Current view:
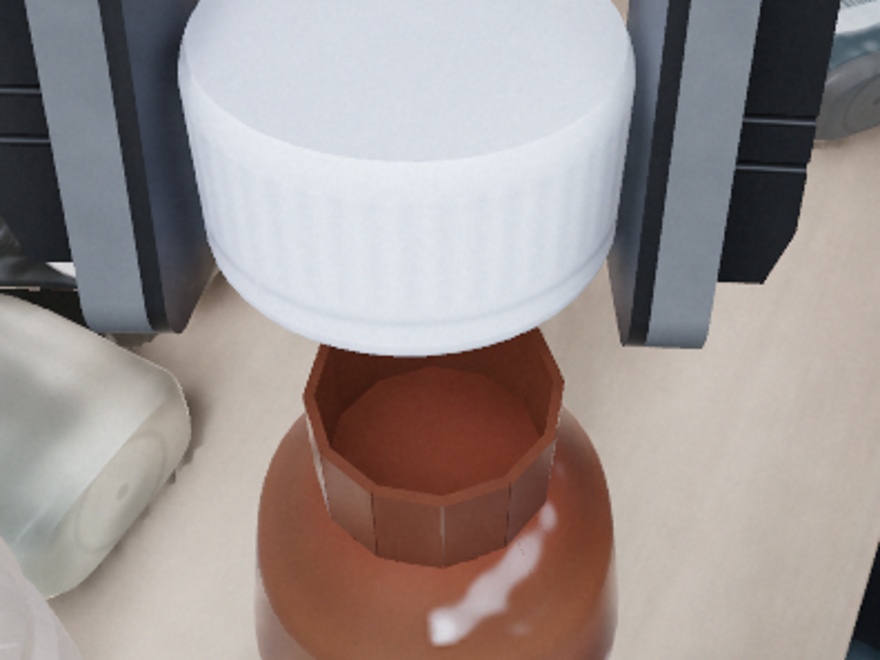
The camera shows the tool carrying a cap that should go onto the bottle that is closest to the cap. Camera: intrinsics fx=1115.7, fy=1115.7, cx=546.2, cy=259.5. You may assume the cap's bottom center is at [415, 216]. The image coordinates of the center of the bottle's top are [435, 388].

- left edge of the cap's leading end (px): [211, 219]
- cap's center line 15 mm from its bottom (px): [412, 86]
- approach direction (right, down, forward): [-0.07, 0.64, 0.77]
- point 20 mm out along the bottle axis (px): [434, 291]
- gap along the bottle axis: 39.5 mm
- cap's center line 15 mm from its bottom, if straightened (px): [412, 100]
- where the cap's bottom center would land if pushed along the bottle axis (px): [422, 429]

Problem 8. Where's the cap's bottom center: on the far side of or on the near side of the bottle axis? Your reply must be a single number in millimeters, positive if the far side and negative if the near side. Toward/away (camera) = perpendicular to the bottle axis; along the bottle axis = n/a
-5.9

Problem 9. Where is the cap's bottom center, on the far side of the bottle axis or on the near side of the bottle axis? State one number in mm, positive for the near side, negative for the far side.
+5.9

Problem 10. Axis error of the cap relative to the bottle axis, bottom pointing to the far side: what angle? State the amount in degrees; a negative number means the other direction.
-7

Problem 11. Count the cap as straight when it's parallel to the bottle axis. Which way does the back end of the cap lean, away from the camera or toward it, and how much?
Away from the camera, 7 degrees.
